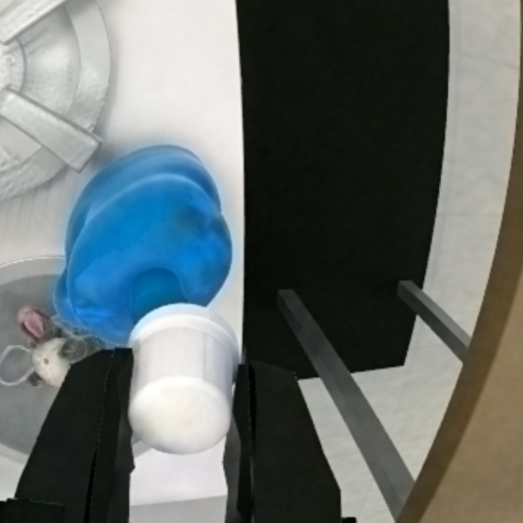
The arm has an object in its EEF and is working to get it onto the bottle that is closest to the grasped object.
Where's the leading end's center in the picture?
(183, 351)

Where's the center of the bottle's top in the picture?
(160, 313)

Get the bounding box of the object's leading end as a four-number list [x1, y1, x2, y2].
[128, 302, 238, 394]

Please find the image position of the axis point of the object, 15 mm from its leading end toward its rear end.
(181, 392)

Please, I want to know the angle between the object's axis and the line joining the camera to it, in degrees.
34

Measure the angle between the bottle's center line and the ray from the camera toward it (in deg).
30

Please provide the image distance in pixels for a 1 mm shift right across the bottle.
3.8

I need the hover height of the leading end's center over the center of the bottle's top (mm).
19.1

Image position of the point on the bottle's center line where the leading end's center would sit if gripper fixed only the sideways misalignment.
(167, 354)

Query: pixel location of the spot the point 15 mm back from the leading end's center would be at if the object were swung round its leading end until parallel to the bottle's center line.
(192, 392)

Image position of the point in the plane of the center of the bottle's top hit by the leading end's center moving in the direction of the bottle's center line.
(173, 310)

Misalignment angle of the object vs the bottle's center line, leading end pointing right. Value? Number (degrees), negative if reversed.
8

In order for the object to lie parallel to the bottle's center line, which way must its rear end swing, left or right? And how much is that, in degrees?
8° right
